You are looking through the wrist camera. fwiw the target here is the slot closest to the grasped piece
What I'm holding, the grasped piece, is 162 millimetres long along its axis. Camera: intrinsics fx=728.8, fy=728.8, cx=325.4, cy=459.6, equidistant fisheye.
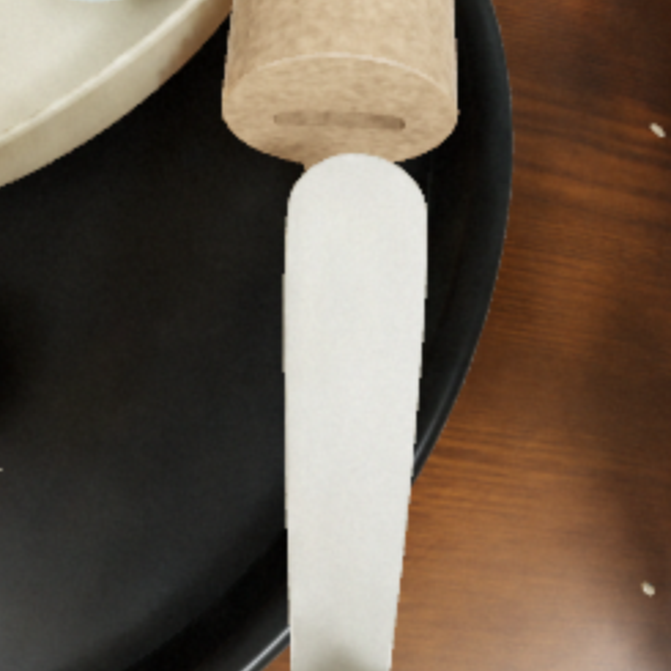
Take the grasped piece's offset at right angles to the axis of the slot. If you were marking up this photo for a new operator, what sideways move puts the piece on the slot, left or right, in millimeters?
Left, 3.6 mm
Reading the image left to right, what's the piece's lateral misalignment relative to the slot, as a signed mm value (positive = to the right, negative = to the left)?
+3.6 mm
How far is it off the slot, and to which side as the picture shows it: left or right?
3.6 mm to the right
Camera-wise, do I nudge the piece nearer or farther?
farther
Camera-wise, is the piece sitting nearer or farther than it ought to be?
nearer
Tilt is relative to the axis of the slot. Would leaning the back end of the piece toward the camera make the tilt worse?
Yes
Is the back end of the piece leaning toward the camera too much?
Yes
